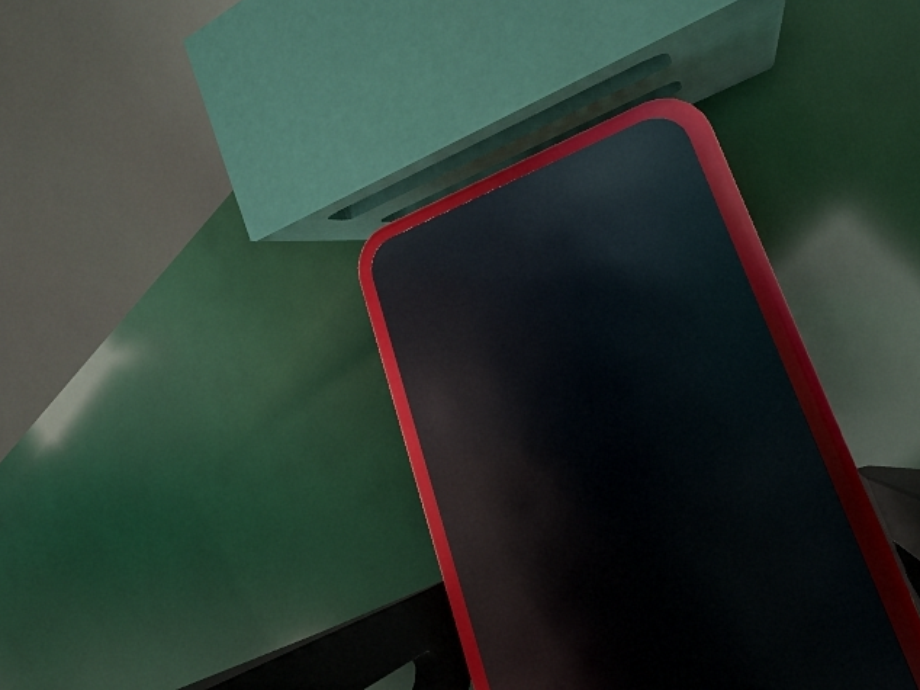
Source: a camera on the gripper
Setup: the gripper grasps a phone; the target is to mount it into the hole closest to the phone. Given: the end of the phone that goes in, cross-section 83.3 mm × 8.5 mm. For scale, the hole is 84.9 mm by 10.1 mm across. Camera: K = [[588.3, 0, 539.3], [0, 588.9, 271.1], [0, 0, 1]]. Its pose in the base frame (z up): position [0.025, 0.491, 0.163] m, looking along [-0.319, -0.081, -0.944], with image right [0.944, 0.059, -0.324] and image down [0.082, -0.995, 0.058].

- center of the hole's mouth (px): (484, 147)
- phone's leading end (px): (508, 170)
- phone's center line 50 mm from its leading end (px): (585, 393)
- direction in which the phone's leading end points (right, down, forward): [-0.32, -0.93, 0.19]
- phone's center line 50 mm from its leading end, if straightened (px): (588, 389)
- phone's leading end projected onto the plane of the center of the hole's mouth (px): (497, 142)
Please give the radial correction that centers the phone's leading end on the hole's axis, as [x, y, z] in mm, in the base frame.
[-2.6, -1.2, 0.9]
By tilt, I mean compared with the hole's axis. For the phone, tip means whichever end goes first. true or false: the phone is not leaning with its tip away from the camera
false
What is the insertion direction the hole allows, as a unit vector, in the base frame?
[-0.42, 0.91, 0.00]
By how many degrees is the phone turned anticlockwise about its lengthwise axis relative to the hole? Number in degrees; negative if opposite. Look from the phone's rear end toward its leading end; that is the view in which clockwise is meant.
-2
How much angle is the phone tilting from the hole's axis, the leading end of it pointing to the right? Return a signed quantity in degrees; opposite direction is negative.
1
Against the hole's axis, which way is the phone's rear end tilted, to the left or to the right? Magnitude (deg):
left, 1°
